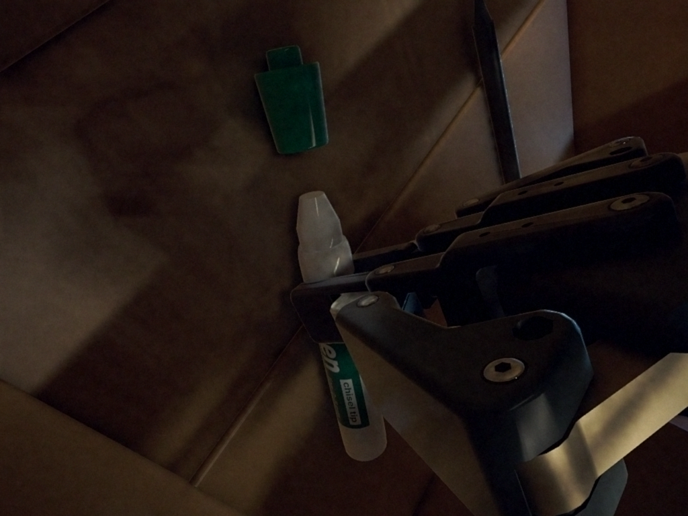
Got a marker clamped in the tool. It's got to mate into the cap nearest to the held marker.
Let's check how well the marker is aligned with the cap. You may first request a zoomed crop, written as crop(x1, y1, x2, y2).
crop(220, 120, 420, 320)
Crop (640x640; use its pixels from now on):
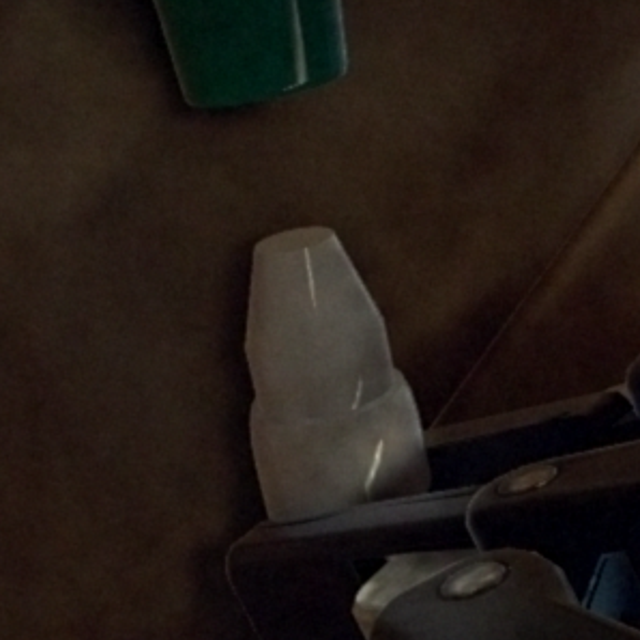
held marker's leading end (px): (294, 239)
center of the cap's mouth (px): (267, 85)
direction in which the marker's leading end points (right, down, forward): [-0.18, -0.90, -0.40]
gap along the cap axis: 14.7 mm
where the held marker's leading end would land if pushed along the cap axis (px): (261, 91)
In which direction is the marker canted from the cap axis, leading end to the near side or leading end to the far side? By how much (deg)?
0 degrees
